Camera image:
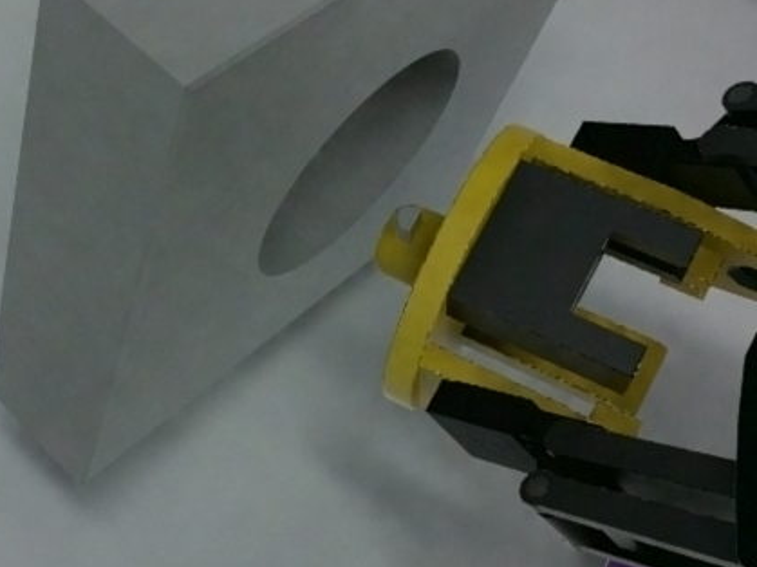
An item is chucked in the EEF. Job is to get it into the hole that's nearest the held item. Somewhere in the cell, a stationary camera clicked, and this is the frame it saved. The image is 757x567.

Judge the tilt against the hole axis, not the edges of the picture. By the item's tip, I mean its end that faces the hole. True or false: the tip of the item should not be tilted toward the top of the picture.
False
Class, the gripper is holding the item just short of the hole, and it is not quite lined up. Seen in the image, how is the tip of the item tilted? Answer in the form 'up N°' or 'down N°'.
down 16°
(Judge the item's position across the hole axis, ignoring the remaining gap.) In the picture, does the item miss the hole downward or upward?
It misses downward in the picture.
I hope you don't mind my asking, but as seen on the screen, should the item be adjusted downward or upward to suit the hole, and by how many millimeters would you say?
Upward, 6.9 mm
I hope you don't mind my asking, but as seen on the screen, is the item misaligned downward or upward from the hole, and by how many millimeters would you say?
Downward, 6.9 mm
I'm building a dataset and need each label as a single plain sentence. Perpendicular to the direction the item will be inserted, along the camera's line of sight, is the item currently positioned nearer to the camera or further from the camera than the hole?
It is positioned nearer to the camera.
